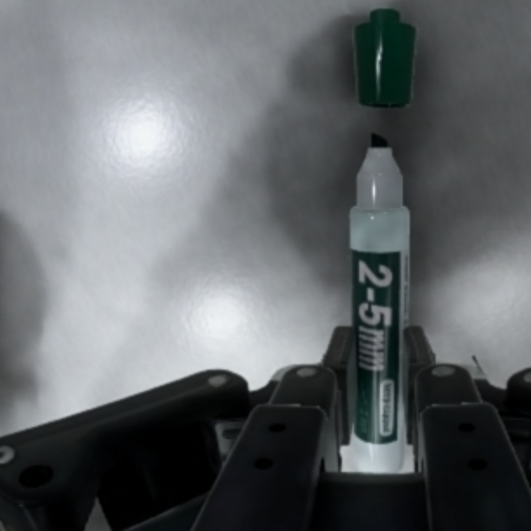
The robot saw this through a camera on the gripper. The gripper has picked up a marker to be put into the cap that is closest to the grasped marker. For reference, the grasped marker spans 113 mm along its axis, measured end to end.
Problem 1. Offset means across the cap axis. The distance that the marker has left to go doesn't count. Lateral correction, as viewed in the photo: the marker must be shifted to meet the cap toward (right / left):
Right
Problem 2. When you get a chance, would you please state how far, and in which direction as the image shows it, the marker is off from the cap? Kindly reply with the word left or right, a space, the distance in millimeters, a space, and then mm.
left 2.3 mm
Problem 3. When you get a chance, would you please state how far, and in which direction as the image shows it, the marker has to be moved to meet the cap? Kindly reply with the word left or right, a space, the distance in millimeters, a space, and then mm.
right 2.3 mm
